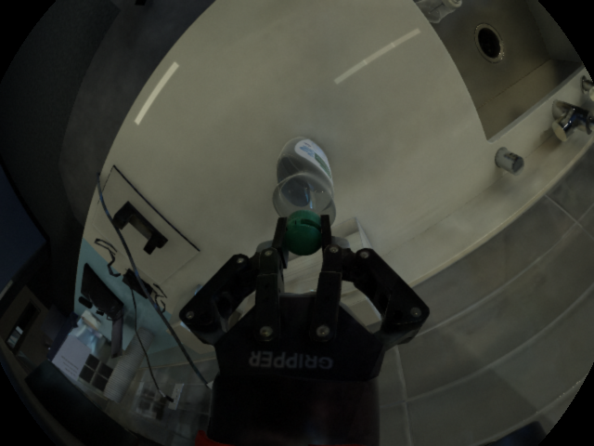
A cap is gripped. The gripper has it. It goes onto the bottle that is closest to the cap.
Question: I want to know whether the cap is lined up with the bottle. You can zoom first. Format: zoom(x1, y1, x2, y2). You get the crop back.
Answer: zoom(260, 170, 360, 270)
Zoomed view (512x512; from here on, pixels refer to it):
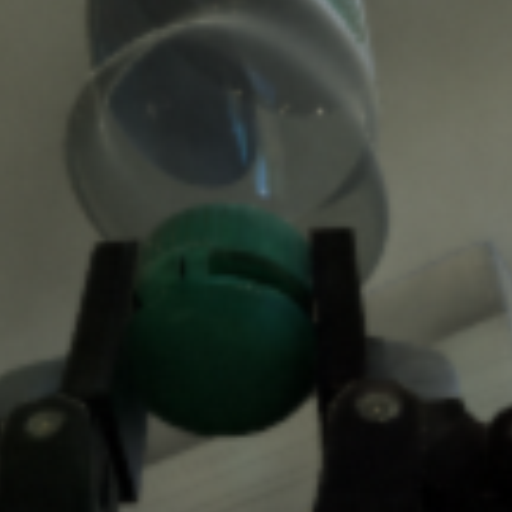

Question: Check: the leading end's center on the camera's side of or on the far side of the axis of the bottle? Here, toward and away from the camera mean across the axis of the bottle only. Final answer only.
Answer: camera's side

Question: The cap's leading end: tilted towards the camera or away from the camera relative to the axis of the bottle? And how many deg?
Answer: towards, 1°

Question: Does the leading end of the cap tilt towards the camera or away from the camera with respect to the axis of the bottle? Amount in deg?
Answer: towards, 1°

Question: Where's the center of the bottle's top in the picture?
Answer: (224, 265)

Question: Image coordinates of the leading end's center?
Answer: (226, 283)

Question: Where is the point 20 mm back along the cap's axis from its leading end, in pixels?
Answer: (221, 362)

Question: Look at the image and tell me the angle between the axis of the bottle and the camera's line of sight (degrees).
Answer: 33°

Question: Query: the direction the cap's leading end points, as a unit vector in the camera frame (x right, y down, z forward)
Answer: [0.06, -0.55, 0.83]

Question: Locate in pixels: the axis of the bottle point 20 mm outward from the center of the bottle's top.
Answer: (219, 335)

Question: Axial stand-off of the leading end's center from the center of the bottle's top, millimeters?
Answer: 13.7 mm

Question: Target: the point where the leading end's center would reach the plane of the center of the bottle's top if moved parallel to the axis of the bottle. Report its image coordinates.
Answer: (229, 237)

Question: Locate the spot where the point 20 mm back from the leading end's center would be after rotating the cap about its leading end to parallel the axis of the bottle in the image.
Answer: (221, 361)
